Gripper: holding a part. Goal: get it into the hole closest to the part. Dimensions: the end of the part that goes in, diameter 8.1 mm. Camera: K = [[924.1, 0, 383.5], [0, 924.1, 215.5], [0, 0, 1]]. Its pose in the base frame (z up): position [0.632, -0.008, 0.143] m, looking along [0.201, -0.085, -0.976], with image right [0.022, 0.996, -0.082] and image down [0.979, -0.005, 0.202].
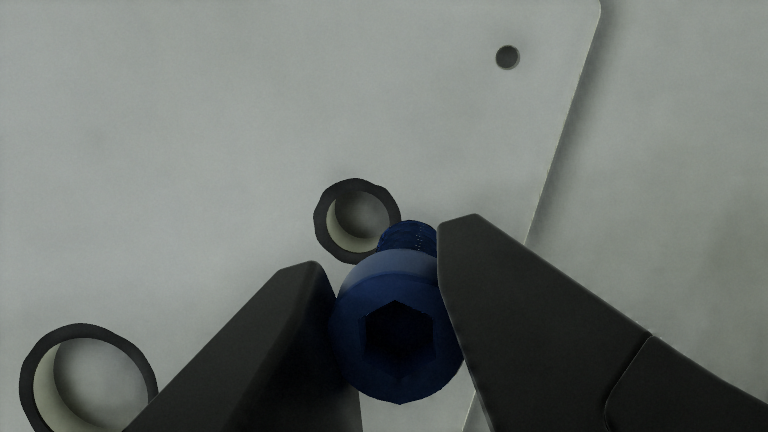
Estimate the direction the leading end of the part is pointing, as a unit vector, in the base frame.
[-0.04, -0.01, -1.00]
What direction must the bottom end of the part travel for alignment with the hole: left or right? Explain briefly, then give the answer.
Leading end at (410, 251), hole at (357, 222)
Gap along the axis ≈ 20.9 mm
Pushed straight in, it lands at (418, 216)
Its miss has a component of 61.2 px right
Scale that way ≈ 7.05 px/mm
Offset = 61.2 / 7.05 = 8.7 mm
Final answer: Left
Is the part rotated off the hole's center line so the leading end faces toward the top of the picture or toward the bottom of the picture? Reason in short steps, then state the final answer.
Leading end at (410, 251)
20 mm back along its center line: (401, 309)
If it were straight, that would be at (399, 301)
The difference has a component of 8.0 px toward the bottom of the picture
At about 9.81 px/mm, that's 8.0 / 9.81 = 0.8 mm
Its back end leans asin(0.8 / 20) = 2° that way, so its leading end points toward the top of the picture
Final answer: Up
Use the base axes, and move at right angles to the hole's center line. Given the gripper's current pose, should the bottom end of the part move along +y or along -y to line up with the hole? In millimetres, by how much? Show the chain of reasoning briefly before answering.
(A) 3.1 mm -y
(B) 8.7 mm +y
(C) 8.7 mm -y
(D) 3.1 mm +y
Move right ≈ -8.7 mm, along [0.02, 1.00, 0.00]
Move toward the bottom of the picture ≈ 1.1 mm, along [1.00, -0.02, 0.00]
y: -8.7 × 1.0 + 1.1 × -0.02 = -8.7 mm
Final answer: C
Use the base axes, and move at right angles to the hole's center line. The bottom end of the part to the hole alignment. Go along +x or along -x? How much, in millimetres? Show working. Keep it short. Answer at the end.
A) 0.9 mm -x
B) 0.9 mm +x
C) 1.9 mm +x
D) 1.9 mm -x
Move right ≈ -8.7 mm, along [0.02, 1.00, 0.00]
Move toward the bottom of the picture ≈ 1.1 mm, along [1.00, -0.02, 0.00]
x: -8.7 × 0.02 + 1.1 × 1.0 = 0.9 mm
Final answer: B
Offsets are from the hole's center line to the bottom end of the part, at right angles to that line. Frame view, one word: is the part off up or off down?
up
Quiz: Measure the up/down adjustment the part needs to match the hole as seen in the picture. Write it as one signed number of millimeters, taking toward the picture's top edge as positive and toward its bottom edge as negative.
-1.1 mm
